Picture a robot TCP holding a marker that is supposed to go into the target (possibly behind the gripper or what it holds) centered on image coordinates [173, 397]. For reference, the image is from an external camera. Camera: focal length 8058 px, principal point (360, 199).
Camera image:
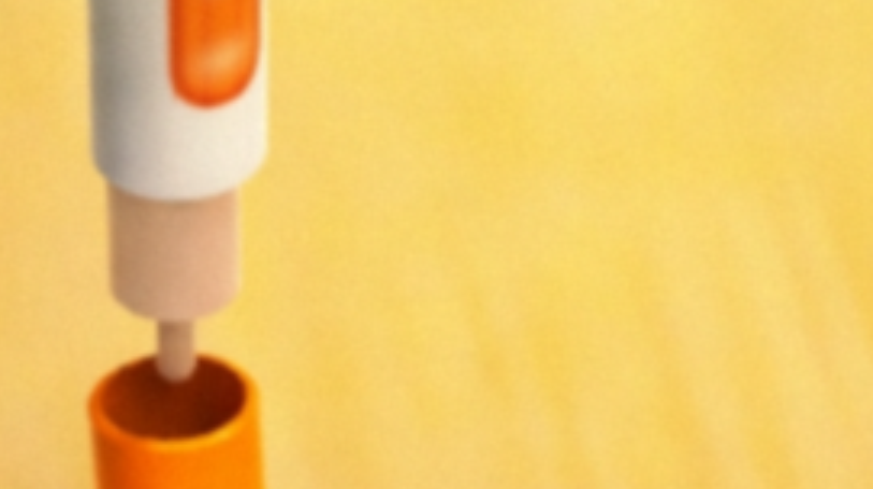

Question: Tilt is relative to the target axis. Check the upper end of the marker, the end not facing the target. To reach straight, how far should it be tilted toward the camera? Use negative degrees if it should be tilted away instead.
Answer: -3°
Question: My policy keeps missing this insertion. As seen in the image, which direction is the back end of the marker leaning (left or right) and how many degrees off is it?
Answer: Right, 2 degrees
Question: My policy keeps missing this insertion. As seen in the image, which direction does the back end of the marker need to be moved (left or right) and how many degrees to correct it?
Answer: Left, 2 degrees
